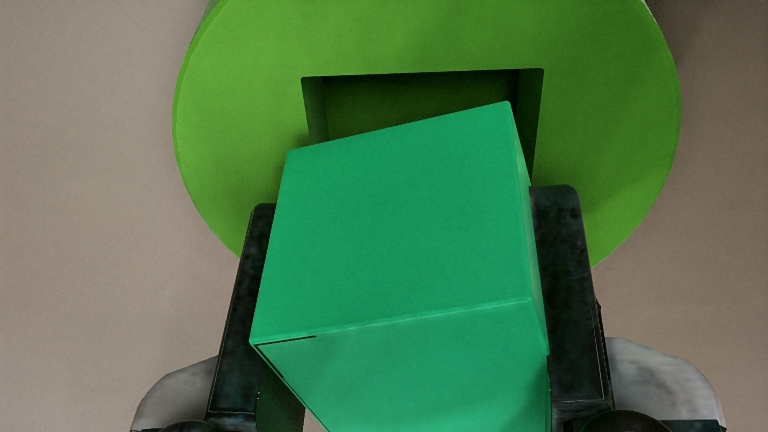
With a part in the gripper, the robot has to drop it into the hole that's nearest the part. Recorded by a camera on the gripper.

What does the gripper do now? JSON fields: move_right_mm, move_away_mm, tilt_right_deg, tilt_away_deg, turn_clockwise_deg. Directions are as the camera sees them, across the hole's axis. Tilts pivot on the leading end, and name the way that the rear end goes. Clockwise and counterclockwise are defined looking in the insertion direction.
{"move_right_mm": -0.2, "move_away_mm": -5.0, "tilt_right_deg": 2, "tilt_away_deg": -5, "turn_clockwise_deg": 15}
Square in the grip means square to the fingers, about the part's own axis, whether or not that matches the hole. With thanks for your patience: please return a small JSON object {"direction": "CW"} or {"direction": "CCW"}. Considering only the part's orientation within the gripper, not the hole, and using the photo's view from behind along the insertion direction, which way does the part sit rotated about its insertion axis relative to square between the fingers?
{"direction": "CCW"}
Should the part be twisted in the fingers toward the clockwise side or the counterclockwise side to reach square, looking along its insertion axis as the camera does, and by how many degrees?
the clockwise side, 9 degrees
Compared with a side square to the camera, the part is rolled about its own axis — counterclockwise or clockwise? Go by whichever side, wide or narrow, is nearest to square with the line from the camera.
counterclockwise
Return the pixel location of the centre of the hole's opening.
[423, 167]
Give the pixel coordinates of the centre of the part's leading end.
[425, 202]
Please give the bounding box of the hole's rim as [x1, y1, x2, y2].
[300, 67, 544, 247]
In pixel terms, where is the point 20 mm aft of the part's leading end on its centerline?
[424, 300]
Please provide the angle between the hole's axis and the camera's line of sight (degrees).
39
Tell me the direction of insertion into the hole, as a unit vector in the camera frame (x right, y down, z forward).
[0.02, -0.68, 0.73]
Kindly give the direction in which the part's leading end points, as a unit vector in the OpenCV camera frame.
[0.05, -0.74, 0.67]
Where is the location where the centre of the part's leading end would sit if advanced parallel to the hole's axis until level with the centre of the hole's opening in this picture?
[424, 190]
